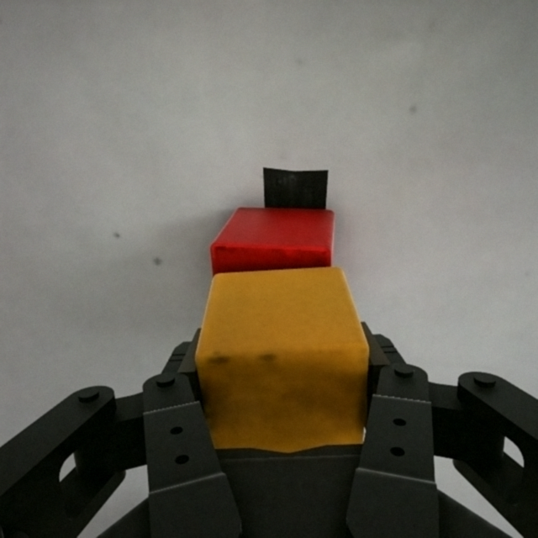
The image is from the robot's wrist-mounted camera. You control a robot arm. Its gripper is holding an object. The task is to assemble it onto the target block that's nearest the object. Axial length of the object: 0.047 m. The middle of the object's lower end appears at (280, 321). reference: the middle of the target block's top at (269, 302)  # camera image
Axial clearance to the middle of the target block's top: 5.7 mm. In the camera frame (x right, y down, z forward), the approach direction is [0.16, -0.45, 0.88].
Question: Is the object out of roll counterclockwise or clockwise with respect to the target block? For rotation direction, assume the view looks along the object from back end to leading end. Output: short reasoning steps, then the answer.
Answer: Across its leading end, its midline runs from (220, 324) to (340, 317)
Matched to the target block, that would run from (220, 322) to (340, 319)
So it's rolled about 2° counterclockwise
=> Counterclockwise
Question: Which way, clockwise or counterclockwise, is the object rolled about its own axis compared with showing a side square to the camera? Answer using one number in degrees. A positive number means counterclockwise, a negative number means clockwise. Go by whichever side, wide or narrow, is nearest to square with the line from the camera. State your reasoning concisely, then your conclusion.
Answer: Across its leading end, its midline runs from (220, 324) to (340, 317)
Square to the camera, that would run from (220, 324) to (340, 318)
So it's rolled about 0°
=> 0
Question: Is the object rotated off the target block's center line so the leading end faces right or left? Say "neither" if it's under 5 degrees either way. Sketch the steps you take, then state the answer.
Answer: Leading end at (280, 321)
30 mm back along its center line: (283, 374)
If it were straight, that would be at (267, 372)
The difference has a component of 15.7 px right
At about 3.07 px/mm, that's 15.7 / 3.07 = 5.1 mm
Its back end leans asin(5.1 / 30) = 10° that way, so its leading end points left
=> Left
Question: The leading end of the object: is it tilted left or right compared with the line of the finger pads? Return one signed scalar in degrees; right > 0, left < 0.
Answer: 0
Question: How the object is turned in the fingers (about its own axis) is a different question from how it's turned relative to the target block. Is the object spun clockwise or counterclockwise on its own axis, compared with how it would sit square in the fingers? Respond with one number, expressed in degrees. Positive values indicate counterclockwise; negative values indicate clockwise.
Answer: 1
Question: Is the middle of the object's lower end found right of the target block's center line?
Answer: Yes
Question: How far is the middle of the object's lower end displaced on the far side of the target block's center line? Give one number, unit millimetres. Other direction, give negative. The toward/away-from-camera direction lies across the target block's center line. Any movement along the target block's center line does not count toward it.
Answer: 3.3
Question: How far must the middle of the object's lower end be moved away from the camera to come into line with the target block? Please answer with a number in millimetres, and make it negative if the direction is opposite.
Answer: -3.3
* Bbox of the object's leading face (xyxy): [213, 264, 341, 370]
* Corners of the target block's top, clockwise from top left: (208, 245), (330, 251), (326, 354), (218, 345)
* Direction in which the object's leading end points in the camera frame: [-0.01, -0.47, 0.88]
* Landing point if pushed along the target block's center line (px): (282, 313)
